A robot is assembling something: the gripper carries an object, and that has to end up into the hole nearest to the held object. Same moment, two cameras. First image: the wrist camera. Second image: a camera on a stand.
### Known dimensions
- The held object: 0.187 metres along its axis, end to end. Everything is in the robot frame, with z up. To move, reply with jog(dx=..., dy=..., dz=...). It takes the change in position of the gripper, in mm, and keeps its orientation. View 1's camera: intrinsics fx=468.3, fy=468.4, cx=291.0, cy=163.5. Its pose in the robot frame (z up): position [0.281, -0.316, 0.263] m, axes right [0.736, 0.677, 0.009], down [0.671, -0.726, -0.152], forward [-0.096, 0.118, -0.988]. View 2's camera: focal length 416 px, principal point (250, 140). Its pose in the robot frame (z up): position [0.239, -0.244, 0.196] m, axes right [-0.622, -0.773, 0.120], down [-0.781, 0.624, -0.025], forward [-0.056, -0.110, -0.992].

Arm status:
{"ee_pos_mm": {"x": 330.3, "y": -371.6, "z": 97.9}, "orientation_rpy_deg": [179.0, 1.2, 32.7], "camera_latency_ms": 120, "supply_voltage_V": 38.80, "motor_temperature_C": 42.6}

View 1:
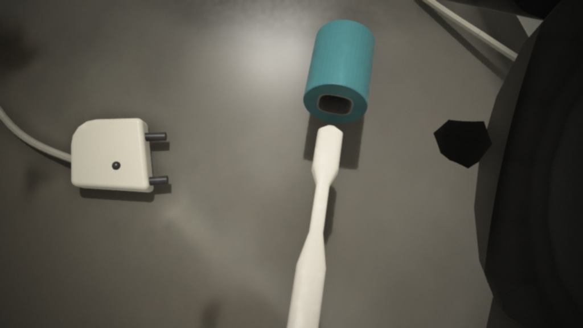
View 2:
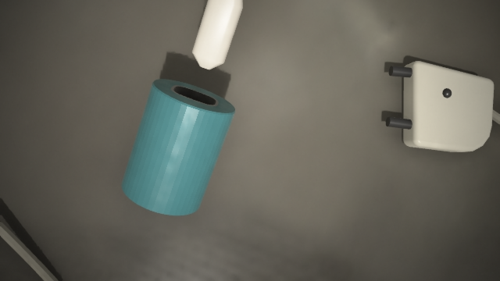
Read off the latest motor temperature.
42.6 C

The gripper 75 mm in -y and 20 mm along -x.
jog(dx=-20.0, dy=-75.0, dz=0.0)

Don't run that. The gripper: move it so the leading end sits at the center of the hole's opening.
jog(dx=-6.0, dy=9.3, dz=1.4)
